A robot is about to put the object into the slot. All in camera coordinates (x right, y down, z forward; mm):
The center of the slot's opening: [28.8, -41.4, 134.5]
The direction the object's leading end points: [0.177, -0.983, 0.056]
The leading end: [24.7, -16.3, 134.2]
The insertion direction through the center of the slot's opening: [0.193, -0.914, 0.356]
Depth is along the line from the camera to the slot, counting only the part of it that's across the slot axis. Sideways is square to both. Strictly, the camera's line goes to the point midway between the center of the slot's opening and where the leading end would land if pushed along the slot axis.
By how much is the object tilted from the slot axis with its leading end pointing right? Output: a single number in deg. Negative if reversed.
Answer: 1.3
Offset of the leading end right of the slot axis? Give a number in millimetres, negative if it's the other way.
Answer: -0.4
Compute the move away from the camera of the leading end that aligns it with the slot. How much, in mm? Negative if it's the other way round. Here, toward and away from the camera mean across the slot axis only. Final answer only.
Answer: -8.8
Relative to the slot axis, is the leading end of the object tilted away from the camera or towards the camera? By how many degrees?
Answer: Towards, 17.6°
